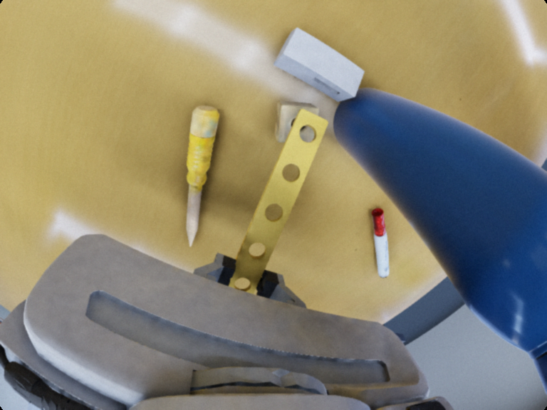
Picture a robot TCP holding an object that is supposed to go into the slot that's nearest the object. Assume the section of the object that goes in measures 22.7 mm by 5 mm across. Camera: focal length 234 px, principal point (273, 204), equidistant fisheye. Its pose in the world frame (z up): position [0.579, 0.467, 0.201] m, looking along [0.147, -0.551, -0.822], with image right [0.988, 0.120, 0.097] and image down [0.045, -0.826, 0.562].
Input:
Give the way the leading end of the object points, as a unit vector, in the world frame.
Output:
[0.34, 0.85, -0.40]

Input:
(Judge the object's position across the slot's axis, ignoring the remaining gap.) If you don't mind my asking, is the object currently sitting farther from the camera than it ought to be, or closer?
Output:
closer

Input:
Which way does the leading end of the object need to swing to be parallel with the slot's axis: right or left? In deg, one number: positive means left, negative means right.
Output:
1

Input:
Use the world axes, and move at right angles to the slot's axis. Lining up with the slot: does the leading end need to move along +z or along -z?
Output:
-z

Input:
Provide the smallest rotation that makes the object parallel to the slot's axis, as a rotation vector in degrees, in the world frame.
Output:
[0, 0, 1]

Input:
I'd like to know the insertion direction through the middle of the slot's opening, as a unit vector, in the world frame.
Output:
[0.33, 0.86, -0.39]

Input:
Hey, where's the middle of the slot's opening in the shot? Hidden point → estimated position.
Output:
(326, 86)

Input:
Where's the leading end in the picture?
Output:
(314, 114)

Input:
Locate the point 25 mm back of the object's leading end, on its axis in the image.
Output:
(301, 145)

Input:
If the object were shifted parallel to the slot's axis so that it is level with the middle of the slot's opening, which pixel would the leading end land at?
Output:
(328, 83)

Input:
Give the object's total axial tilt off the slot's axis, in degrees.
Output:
1
